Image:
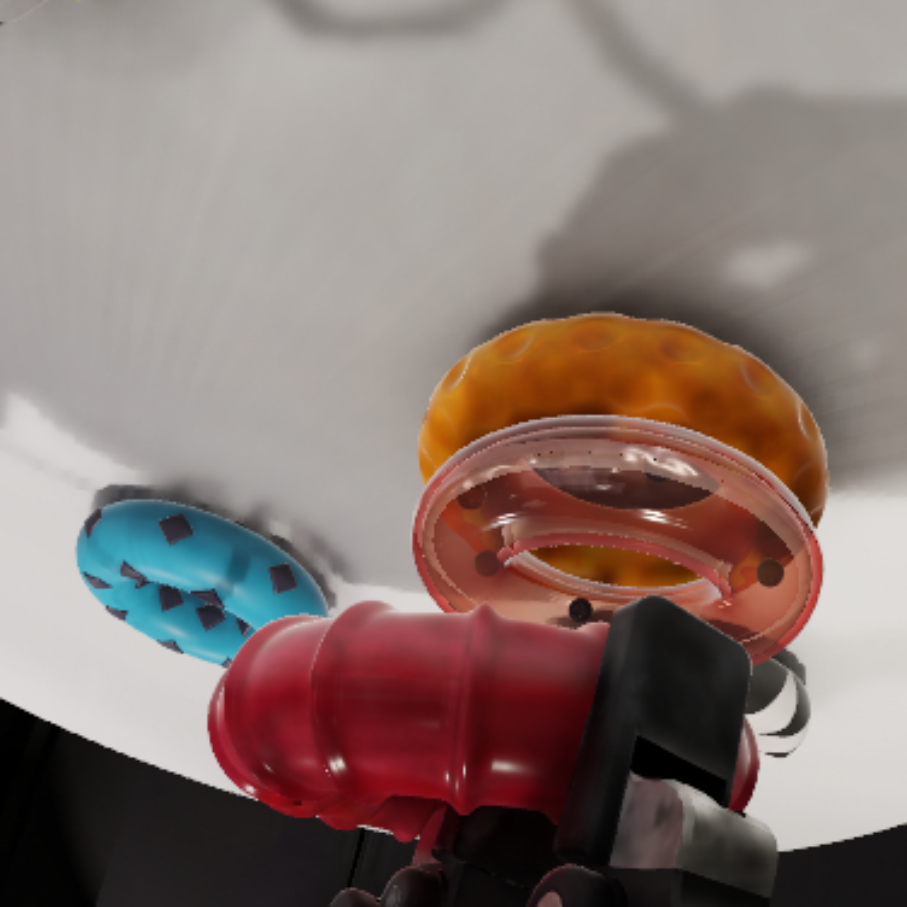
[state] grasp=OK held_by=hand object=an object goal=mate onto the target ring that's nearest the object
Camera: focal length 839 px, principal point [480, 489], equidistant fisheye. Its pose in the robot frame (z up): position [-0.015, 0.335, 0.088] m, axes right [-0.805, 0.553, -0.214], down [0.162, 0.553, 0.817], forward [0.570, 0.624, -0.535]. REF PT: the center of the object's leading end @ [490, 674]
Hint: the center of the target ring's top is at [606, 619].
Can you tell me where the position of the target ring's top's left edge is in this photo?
[427, 585]
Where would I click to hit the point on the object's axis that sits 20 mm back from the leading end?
[477, 780]
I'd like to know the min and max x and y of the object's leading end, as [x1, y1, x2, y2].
[275, 591, 709, 726]
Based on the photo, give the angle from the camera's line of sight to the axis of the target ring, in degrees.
65°
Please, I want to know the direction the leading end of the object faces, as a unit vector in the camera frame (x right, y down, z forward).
[0.11, -0.87, 0.48]
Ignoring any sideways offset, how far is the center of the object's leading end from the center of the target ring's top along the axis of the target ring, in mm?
17 mm
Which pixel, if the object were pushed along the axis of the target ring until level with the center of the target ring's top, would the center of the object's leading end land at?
[508, 595]
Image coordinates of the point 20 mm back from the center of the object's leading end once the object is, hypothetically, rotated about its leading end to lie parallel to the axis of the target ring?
[466, 777]
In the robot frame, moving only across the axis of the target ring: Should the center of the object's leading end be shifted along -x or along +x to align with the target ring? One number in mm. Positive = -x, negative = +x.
14
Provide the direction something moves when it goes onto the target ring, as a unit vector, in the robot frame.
[0.00, 0.00, -1.00]
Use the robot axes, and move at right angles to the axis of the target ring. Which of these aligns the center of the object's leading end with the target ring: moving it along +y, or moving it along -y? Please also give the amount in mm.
+y, 13 mm
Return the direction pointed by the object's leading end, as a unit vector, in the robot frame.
[0.04, -0.12, -0.99]
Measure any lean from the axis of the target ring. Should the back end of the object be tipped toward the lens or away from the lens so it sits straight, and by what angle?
Toward the lens, 4°
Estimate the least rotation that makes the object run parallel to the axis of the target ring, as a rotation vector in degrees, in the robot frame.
[7, 2, 0]
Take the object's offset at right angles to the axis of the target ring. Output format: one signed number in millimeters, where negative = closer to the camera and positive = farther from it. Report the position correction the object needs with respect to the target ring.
3
